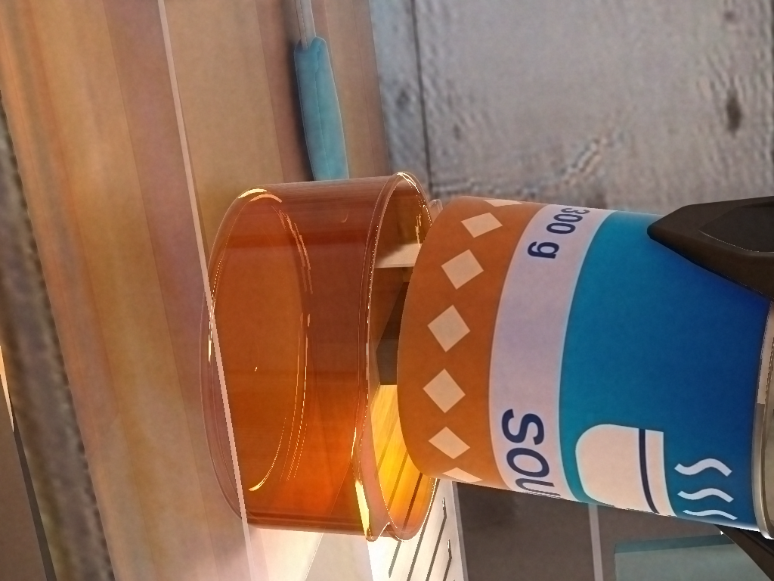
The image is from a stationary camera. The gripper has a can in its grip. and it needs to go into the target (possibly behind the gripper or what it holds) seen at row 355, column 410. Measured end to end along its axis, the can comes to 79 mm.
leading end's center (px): (451, 336)
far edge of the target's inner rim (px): (445, 354)
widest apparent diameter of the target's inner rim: 351 px
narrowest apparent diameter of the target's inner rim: 76 px
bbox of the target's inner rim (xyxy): [369, 180, 445, 531]
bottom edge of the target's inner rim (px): (411, 532)
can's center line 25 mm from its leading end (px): (555, 350)
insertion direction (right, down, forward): [-0.97, 0.01, 0.23]
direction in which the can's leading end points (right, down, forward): [-0.92, -0.11, 0.38]
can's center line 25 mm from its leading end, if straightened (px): (559, 336)
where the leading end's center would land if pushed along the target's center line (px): (414, 336)
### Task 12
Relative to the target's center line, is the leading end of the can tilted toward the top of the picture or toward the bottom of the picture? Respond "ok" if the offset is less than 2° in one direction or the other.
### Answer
up
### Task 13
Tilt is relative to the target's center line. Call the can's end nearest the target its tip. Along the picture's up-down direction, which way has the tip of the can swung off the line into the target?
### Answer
Upward
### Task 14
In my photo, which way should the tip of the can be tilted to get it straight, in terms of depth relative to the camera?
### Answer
Toward the camera
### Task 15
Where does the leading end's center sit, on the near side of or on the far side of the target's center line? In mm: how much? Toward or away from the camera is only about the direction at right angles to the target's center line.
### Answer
far side, 3.3 mm
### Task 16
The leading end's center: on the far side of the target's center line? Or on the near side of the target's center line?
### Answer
far side
